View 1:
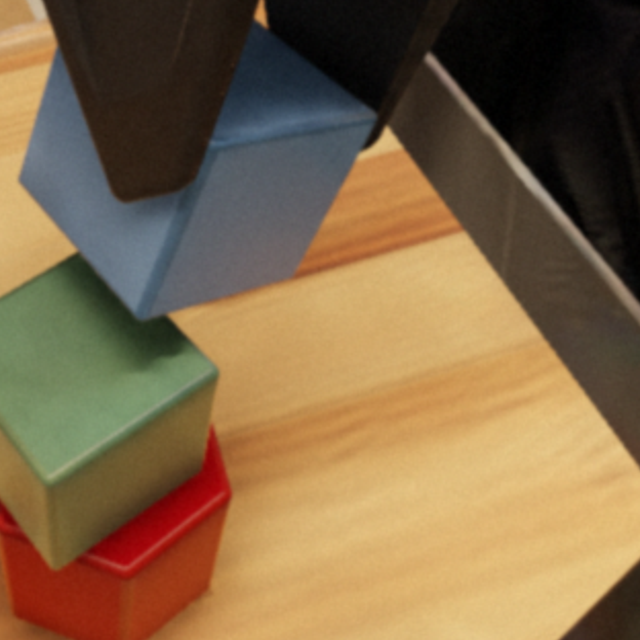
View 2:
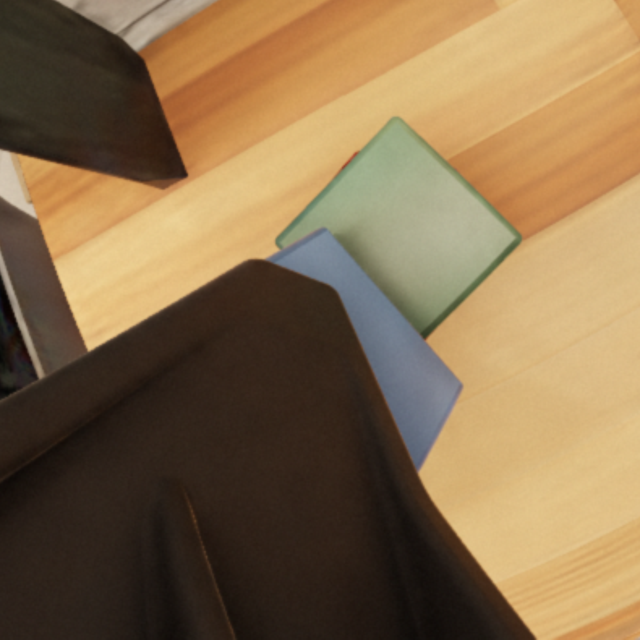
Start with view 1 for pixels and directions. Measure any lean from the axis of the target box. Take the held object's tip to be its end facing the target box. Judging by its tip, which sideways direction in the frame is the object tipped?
Left

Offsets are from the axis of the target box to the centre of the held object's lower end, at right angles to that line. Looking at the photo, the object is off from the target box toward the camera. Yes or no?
No

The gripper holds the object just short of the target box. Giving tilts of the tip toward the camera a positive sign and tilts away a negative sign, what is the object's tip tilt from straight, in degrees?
+14°

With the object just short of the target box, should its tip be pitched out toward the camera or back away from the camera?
Back away from the camera

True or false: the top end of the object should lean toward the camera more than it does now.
True

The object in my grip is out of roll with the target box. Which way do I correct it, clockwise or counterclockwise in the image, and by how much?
Counterclockwise, by 4°.

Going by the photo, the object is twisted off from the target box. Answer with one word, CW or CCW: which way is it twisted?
CW

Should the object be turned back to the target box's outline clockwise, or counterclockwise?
counterclockwise

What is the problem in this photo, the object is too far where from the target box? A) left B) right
B

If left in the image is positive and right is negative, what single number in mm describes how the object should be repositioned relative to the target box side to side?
+10.6 mm
